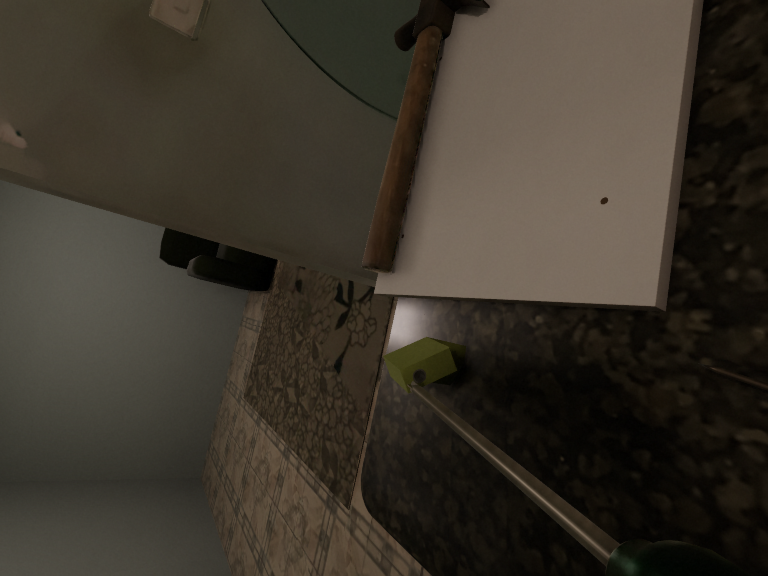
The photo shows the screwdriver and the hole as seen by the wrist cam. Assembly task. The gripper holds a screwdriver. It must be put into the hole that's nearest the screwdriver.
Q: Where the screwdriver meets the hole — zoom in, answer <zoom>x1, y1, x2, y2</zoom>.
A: <zoom>360, 310, 460, 410</zoom>
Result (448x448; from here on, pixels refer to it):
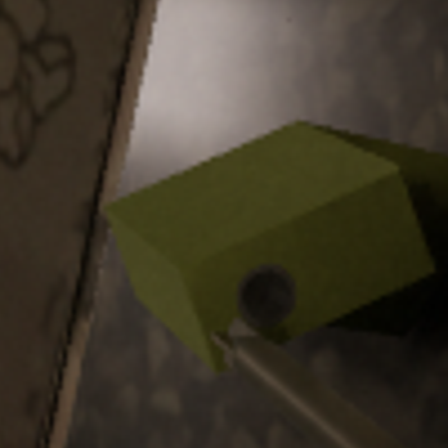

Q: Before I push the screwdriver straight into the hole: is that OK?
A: Not yet. Move the screwdriver 8 mm right and 3 mm up in the image. Then slide it straight in.

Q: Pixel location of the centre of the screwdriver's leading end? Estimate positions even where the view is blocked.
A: (228, 336)

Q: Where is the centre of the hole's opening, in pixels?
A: (266, 295)

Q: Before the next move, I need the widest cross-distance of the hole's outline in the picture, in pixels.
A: 52 px

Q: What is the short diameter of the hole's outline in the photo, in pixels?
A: 47 px

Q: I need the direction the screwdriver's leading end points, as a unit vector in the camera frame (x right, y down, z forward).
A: [-0.26, -0.03, 0.96]

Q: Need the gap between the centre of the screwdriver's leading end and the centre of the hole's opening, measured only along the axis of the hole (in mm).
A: 8 mm

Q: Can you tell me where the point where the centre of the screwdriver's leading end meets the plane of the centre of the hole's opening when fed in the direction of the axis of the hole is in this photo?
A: (209, 319)
